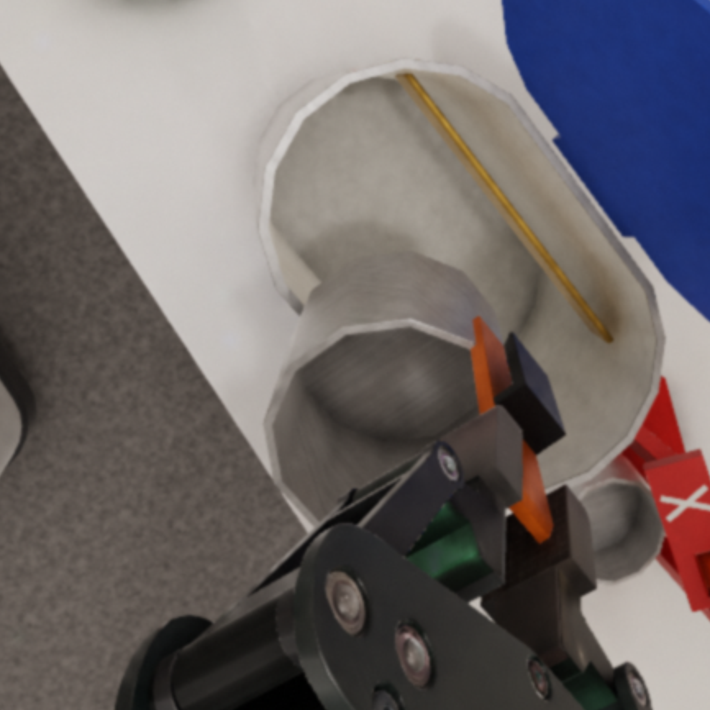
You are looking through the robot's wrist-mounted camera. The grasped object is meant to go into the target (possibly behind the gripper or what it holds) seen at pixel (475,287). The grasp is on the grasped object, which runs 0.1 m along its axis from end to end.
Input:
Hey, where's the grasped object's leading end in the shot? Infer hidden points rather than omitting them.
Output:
(397, 350)

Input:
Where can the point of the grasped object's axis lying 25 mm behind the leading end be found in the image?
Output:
(395, 393)

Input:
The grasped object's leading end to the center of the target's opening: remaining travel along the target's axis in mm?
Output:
12.1 mm

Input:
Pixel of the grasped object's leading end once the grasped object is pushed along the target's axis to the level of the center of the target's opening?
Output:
(390, 338)

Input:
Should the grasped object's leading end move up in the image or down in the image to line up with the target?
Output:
up

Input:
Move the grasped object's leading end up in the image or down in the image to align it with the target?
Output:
up

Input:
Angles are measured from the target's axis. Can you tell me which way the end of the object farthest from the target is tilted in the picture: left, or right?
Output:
Left

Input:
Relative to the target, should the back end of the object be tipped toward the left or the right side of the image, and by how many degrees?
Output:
Toward the right side, 11 degrees

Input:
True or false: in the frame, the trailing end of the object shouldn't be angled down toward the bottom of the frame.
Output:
True
